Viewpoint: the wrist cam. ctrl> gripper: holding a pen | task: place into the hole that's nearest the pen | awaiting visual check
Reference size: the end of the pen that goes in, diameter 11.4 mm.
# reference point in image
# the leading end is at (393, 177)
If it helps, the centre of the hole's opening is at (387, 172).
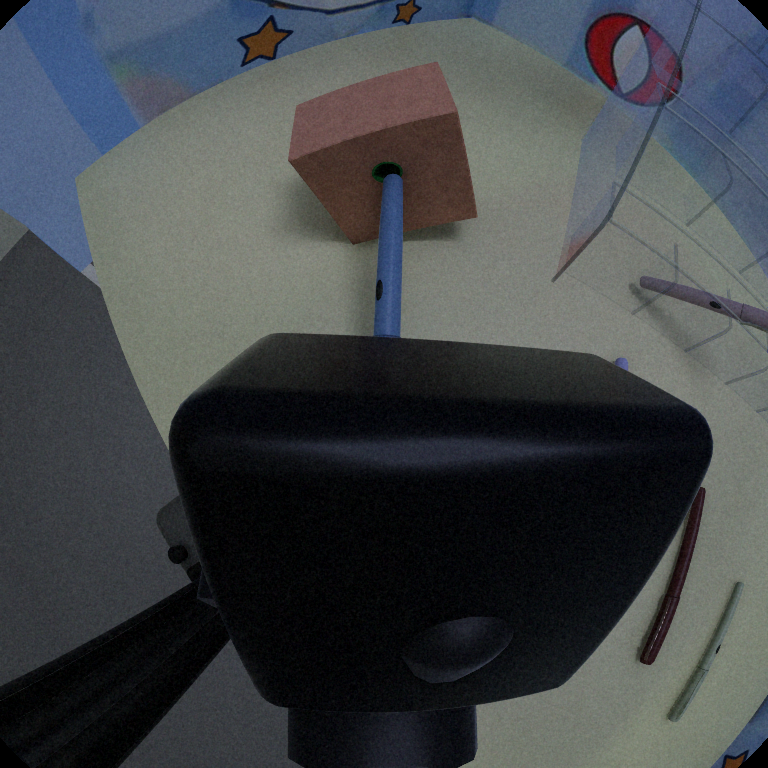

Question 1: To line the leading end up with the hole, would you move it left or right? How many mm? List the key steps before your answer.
Leading end at (393, 177), hole at (387, 172)
Gap along the axis ≈ 2.4 mm
Pushed straight in, it lands at (392, 174)
Its miss has a component of 5.1 px right
Scale that way ≈ 1.95 px/mm
Offset = 5.1 / 1.95 = 2.6 mm
=> left, 2.6 mm
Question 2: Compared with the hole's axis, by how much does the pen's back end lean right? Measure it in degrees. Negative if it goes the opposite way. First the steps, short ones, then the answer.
Leading end at (393, 177)
50 mm back along its center line: (389, 264)
If it were straight, that would be at (402, 255)
The difference has a component of 14.1 px left
At about 2.2 px/mm, that's 14.1 / 2.2 = 6.4 mm
Its back end leans asin(6.4 / 50) = 7° that way, so its leading end points right
=> -7
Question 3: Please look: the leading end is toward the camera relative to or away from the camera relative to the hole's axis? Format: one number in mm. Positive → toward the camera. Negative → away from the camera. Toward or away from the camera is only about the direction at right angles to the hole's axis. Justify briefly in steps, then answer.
Leading end at (393, 177), hole at (387, 172)
Gap along the axis ≈ 2.4 mm
Pushed straight in, it lands at (392, 174)
Its miss has a component of 2.7 px away from the camera
Scale that way ≈ 1.33 px/mm
Offset = 2.7 / 1.33 = 2.0 mm
=> -2.0
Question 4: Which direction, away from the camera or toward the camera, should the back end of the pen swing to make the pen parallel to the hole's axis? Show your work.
Leading end at (393, 177)
50 mm back along its center line: (389, 264)
If it were straight, that would be at (402, 255)
The difference has a component of 10.3 px away from the camera
At about 1.16 px/mm, that's 10.3 / 1.16 = 8.9 mm
Its back end leans asin(8.9 / 50) = 10° that way, so its leading end points toward the camera
=> toward
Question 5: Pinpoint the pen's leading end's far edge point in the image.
(393, 182)
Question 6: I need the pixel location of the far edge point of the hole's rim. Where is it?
(388, 181)
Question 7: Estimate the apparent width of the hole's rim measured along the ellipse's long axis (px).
26 px
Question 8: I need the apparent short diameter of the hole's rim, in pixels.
18 px
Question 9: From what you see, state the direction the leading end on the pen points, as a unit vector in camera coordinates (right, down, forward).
[0.04, -1.00, 0.04]
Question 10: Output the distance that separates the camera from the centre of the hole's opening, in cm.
19.5 cm
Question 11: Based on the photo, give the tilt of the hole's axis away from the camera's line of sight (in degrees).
43 deg
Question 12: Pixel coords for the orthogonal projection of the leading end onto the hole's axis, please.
(387, 175)
